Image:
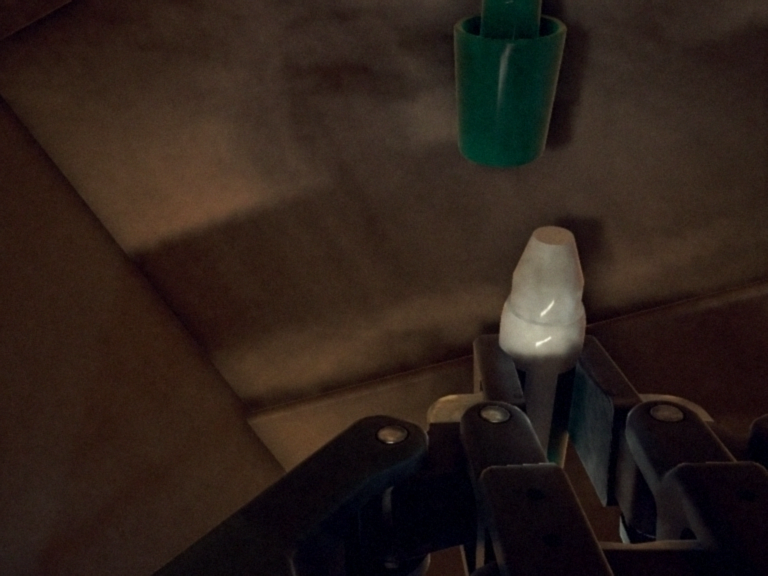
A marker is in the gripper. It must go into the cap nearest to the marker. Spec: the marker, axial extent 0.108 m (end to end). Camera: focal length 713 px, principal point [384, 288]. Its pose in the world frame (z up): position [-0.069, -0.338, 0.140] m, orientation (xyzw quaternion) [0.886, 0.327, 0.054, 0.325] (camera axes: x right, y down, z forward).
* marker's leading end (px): [553, 235]
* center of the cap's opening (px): [500, 148]
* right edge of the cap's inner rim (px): [539, 151]
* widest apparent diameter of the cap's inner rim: 78 px
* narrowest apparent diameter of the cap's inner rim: 32 px
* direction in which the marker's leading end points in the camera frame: [-0.02, -0.85, -0.53]
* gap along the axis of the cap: 16.9 mm
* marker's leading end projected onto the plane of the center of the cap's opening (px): [563, 156]
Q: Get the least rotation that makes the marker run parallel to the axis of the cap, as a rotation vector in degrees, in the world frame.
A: [2, 2, 0]
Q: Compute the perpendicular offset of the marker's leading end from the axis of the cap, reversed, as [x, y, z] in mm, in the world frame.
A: [-8.7, -7.5, -2.8]
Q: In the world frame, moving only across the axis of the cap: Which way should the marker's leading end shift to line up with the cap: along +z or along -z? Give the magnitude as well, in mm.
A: -z, 2.8 mm
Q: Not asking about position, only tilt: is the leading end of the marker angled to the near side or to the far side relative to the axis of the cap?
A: far side
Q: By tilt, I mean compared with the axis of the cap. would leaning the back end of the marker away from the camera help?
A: yes
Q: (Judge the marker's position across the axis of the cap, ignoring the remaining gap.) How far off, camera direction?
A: 1.8 mm too close to the camera.
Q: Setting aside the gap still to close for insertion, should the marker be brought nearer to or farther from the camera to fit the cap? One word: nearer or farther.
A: farther
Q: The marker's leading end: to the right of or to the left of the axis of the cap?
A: right
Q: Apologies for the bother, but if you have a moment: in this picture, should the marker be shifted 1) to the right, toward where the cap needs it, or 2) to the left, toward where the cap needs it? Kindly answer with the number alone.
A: 2
